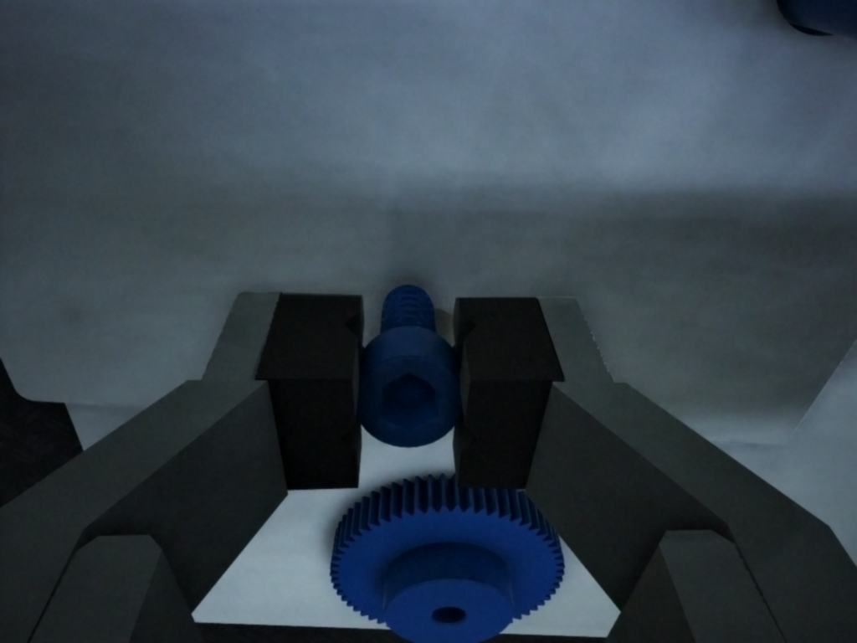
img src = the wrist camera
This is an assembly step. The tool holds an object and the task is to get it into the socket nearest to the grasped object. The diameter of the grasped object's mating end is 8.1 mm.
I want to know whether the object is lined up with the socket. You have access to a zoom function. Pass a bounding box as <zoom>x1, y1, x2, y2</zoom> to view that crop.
<zoom>200, 190, 570, 560</zoom>
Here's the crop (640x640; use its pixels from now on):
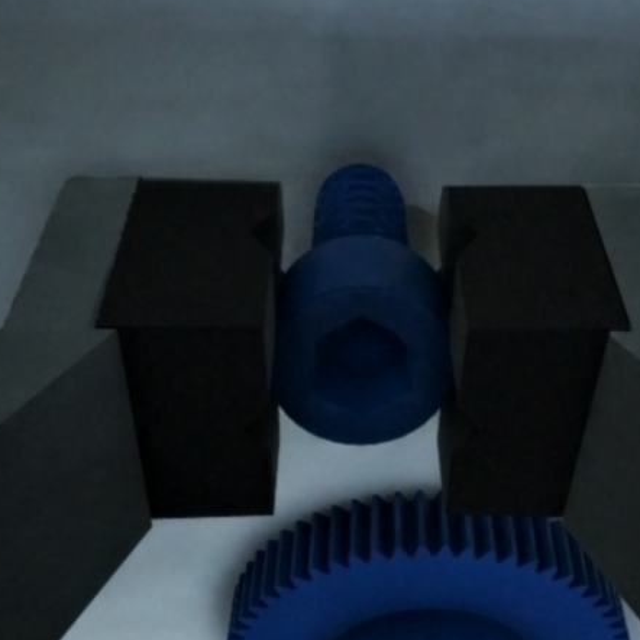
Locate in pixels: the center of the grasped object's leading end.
[360, 205]
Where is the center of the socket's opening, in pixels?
[400, 242]
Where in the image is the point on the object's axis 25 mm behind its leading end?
[361, 348]
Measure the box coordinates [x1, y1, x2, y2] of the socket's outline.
[356, 206, 445, 277]
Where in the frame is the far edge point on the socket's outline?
[399, 277]
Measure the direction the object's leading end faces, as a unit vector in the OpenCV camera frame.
[-0.04, -0.41, 0.91]
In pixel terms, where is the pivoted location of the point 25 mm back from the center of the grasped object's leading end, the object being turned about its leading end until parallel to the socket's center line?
[352, 402]
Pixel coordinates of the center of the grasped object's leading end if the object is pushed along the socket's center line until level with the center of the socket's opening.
[361, 182]
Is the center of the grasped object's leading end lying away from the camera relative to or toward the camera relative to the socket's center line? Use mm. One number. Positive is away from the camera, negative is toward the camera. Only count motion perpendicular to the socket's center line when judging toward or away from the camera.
-7.2
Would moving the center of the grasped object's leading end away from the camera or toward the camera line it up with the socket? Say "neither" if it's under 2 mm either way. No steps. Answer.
away
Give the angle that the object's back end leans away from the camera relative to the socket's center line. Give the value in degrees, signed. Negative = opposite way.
-11.1
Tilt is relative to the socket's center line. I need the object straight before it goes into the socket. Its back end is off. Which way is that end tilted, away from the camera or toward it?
Toward the camera.
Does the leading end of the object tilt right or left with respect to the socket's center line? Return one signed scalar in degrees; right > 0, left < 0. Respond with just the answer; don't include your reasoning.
-1.4
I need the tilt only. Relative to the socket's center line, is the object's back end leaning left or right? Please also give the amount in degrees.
right, 1.4°
